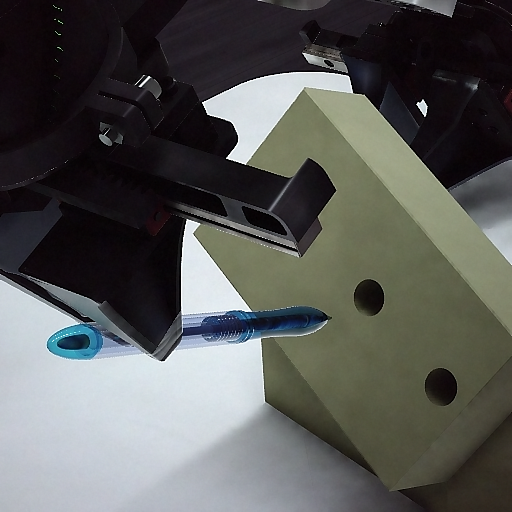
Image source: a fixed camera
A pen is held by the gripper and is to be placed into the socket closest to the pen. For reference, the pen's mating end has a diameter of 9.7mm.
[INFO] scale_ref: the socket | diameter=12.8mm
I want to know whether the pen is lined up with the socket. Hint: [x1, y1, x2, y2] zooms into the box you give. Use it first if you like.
[240, 250, 400, 410]
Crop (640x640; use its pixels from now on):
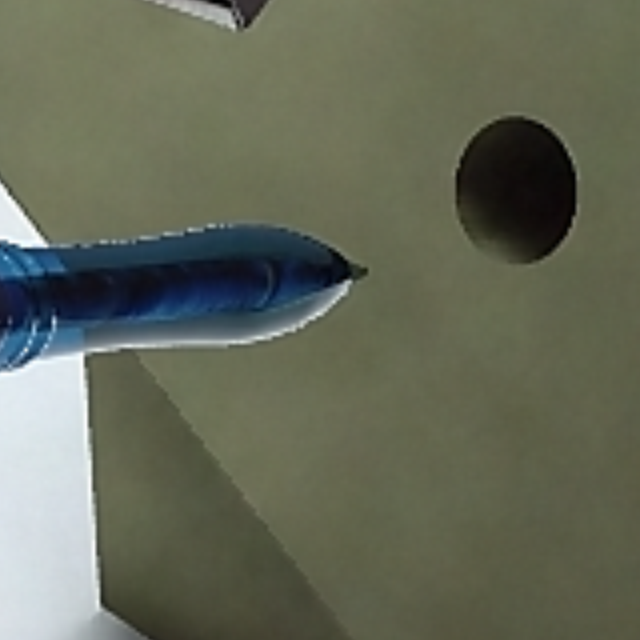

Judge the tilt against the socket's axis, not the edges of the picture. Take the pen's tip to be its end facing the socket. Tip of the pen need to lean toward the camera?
Yes

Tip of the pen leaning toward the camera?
No

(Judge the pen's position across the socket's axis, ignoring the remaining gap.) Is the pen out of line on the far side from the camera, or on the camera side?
On the far side from the camera, 2.4 mm.

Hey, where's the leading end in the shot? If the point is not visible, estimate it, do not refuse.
x=366, y=271

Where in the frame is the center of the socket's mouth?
x=515, y=191

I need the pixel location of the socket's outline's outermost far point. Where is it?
x=454, y=193

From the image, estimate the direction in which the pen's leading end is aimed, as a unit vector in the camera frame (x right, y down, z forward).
[0.58, -0.02, 0.81]

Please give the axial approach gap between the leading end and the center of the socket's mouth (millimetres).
18.8 mm

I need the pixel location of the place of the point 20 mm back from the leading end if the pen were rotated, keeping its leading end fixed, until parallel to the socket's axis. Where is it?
x=222, y=277

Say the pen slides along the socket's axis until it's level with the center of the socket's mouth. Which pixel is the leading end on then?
x=495, y=266

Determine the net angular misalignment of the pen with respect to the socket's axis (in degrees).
3°
